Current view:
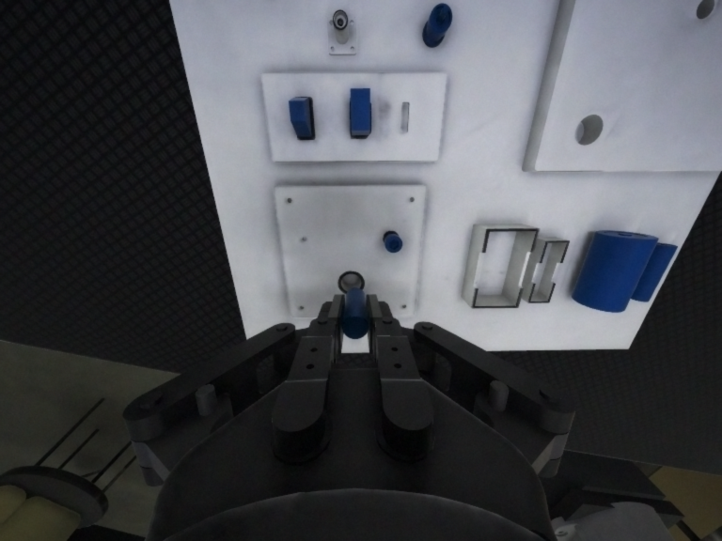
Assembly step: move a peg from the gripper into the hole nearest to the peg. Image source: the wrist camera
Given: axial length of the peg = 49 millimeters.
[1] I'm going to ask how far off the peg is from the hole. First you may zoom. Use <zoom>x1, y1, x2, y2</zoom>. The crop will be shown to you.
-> <zoom>310, 240, 420, 350</zoom>
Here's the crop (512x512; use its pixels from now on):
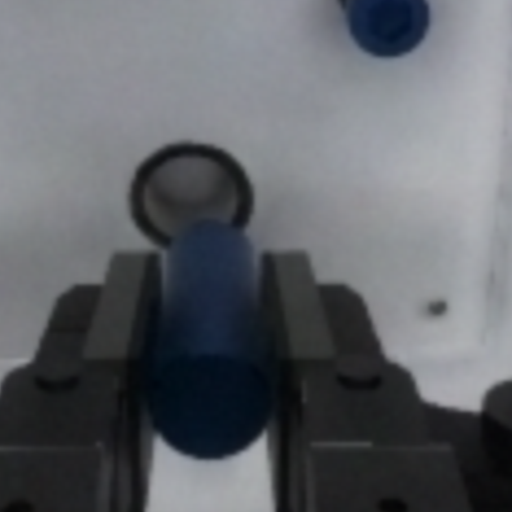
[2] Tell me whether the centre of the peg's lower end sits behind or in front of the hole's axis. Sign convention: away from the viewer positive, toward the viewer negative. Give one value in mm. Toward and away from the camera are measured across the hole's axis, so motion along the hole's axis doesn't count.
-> 5
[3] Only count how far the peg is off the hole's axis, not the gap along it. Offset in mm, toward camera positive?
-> -5 mm
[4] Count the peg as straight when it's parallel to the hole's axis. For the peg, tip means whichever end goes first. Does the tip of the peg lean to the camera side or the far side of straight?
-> It leans to the far side, by 6°.
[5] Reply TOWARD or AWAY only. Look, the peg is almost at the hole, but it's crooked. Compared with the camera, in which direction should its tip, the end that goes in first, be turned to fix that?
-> TOWARD
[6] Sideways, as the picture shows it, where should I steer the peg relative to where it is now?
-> Further left
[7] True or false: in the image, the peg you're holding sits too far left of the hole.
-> False
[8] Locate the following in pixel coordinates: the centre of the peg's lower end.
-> x=211, y=262
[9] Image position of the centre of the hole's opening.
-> x=190, y=199
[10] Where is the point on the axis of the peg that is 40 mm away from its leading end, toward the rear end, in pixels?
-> x=210, y=373
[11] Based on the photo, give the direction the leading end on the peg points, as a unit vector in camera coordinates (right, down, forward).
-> [-0.02, -0.26, 0.97]
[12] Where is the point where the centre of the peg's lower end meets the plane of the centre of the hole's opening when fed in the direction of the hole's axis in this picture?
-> x=211, y=227
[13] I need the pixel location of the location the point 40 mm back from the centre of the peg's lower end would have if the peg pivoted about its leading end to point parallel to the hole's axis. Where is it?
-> x=208, y=401
